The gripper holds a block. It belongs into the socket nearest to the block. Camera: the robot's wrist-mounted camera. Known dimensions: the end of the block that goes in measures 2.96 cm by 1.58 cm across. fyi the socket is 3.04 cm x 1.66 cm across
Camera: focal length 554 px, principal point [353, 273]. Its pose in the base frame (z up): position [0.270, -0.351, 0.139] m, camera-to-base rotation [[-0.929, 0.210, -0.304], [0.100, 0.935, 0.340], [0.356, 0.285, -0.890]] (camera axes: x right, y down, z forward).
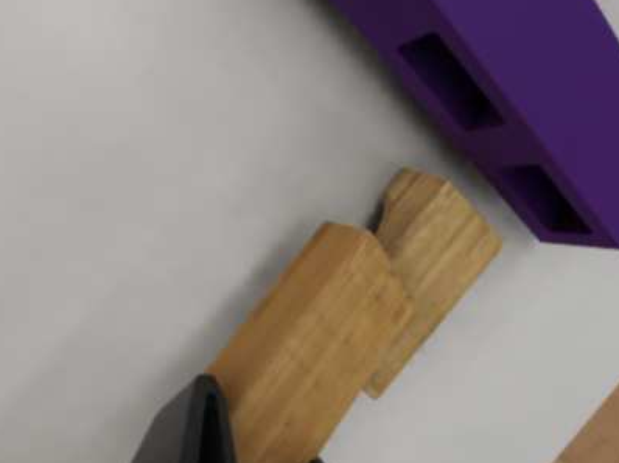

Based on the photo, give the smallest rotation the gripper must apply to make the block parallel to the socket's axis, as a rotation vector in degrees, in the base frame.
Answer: [-5, 4, 5]
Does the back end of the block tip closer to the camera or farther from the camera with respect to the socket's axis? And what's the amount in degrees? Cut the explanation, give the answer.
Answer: closer, 7°
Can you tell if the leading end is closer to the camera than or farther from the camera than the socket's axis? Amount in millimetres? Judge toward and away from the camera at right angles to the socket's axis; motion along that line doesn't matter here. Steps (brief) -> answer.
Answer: Leading end at [374, 262], socket at [451, 86]
Gap along the axis ≈ 47.1 mm
Pushed straight in, it lands at [472, 119]
Its miss has a component of 14.8 px farther from the camera
Scale that way ≈ 2.16 px/mm
Offset = 14.8 / 2.16 = 6.9 mm
So: farther, 6.9 mm
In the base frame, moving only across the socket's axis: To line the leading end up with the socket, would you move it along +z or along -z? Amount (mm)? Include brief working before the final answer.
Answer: Move right ≈ -9.3 mm, along [-0.65, 0.62, 0.44]
Move farther from the camera ≈ -6.9 mm, along [-0.15, 0.46, -0.87]
z: -9.3 × 0.44 + -6.9 × -0.87 = 1.9 mm
So: +z, 1.9 mm
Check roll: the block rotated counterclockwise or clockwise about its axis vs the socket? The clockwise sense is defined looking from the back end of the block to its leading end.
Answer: clockwise
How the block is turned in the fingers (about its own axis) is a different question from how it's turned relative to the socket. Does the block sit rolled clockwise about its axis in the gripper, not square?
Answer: yes
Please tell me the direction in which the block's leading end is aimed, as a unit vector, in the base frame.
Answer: [-0.78, -0.55, -0.30]
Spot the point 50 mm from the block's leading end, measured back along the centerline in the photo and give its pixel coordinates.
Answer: [247, 435]
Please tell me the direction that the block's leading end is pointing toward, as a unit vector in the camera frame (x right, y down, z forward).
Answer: [0.56, -0.76, 0.32]
